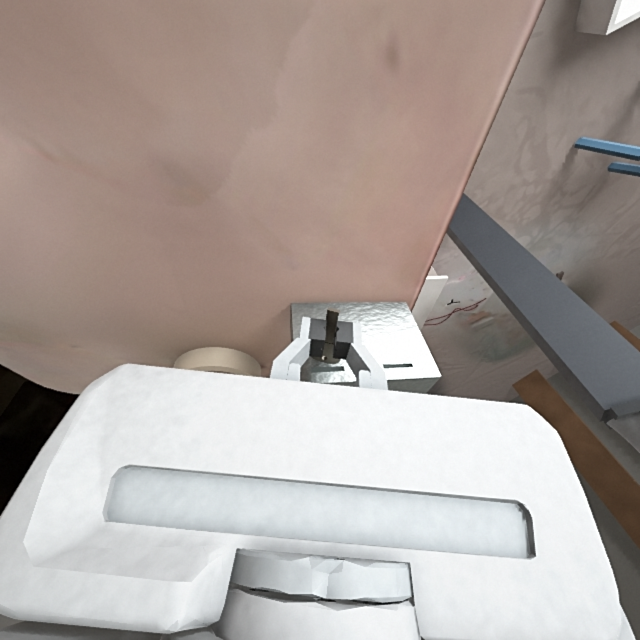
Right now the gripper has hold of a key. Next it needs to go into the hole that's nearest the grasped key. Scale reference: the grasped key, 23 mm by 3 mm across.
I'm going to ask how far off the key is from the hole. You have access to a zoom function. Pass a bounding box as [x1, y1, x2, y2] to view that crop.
[270, 290, 380, 400]
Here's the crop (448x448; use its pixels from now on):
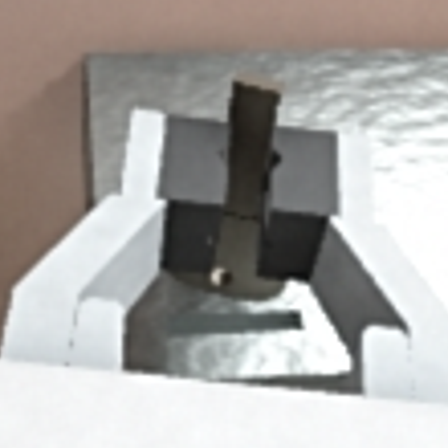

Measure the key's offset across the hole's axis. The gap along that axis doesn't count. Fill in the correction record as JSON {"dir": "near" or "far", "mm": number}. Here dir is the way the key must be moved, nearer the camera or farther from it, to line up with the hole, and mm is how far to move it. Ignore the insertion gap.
{"dir": "near", "mm": 5.0}

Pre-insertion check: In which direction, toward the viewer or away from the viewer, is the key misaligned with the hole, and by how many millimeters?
Away from the viewer, 5.0 mm

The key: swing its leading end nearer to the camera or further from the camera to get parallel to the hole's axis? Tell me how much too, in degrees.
0.8° nearer

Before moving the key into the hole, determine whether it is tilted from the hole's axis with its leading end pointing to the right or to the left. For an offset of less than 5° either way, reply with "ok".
ok

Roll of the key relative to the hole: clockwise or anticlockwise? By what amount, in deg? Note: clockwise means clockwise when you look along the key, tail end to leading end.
20.8° clockwise

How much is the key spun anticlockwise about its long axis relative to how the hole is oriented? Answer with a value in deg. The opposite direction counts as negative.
-20.8

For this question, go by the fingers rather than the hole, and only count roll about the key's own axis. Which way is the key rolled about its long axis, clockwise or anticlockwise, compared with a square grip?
Clockwise
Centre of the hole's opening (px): [236, 323]
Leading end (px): [218, 287]
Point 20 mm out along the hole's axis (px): [252, 259]
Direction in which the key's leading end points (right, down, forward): [-0.09, 0.65, 0.75]
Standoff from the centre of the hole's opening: 1.9 mm
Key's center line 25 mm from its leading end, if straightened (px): [237, 203]
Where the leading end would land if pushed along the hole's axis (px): [217, 293]
